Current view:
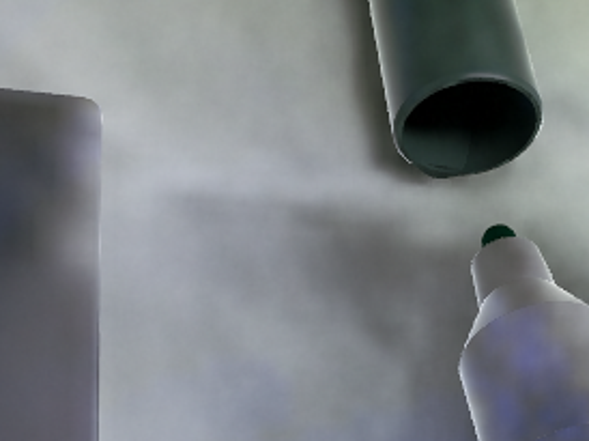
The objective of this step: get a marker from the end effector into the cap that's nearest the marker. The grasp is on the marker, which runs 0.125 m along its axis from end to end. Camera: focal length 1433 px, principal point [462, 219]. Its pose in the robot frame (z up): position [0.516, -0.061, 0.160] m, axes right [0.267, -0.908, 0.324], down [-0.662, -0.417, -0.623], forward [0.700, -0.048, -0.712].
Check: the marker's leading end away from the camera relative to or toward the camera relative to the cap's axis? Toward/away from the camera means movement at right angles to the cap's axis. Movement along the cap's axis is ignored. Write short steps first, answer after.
Leading end at [495, 230], cap at [469, 128]
Gap along the axis ≈ 16.8 mm
Pushed straight in, it lands at [468, 109]
Its miss has a component of 19.4 px toward the camera
Scale that way ≈ 5.96 px/mm
Offset = 19.4 / 5.96 = 3.3 mm
So: Toward
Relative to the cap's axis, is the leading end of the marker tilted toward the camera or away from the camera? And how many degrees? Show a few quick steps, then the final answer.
Leading end at [495, 230]
20 mm back along its center line: [546, 386]
If it were straight, that would be at [532, 397]
The difference has a component of 7.4 px toward the camera
At about 5.35 px/mm, that's 7.4 / 5.35 = 1.4 mm
Its rear end leans asin(1.4 / 20) = 4° that way, so its leading end points away from the camera
So: 4° away
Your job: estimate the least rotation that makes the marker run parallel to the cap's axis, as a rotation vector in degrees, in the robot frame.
[2, -5, -2]
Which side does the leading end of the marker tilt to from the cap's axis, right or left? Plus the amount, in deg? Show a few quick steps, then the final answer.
Leading end at [495, 230]
20 mm back along its center line: [546, 386]
If it were straight, that would be at [532, 397]
The difference has a component of 15.8 px right
At about 10.71 px/mm, that's 15.8 / 10.71 = 1.5 mm
Its rear end leans asin(1.5 / 20) = 4° that way, so its leading end points left
So: 4° left
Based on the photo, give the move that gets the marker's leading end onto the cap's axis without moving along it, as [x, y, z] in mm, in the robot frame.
[0.5, -1.1, -3.0]
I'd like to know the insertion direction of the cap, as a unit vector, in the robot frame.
[0.90, 0.44, 0.01]
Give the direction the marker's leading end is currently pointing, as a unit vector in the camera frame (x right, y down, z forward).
[-0.22, -0.72, 0.66]
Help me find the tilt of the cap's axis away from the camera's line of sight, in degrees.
49
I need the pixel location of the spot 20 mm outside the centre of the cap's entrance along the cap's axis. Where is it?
[501, 273]
